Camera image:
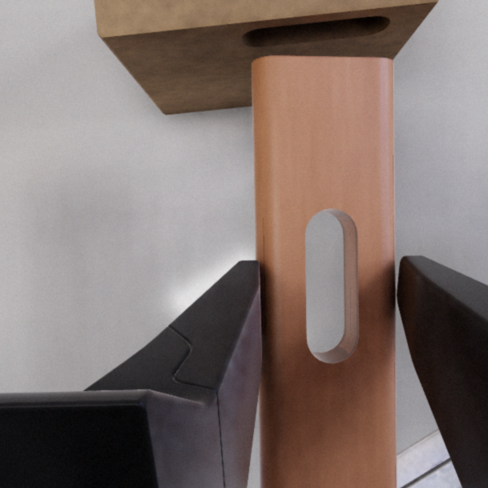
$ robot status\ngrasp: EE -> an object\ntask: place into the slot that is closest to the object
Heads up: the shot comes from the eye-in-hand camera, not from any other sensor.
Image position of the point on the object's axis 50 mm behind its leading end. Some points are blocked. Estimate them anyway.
(326, 310)
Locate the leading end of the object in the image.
(322, 64)
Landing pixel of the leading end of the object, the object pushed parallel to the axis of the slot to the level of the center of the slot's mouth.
(319, 31)
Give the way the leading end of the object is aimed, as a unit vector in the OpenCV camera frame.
[-0.02, -1.00, -0.05]
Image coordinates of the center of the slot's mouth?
(314, 32)
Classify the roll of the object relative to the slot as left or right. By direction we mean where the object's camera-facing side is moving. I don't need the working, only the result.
Right
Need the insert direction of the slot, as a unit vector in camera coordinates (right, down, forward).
[-0.10, -0.99, -0.05]
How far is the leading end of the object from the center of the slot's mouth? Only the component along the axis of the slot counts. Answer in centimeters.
0.65 cm
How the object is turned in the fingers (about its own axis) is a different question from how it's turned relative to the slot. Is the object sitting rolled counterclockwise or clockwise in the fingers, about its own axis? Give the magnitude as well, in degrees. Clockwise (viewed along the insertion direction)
Clockwise, 8.5 deg
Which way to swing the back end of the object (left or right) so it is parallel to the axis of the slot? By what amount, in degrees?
Right, 4.2 deg
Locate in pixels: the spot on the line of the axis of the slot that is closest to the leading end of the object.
(317, 65)
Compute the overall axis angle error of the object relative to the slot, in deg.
4.3 deg
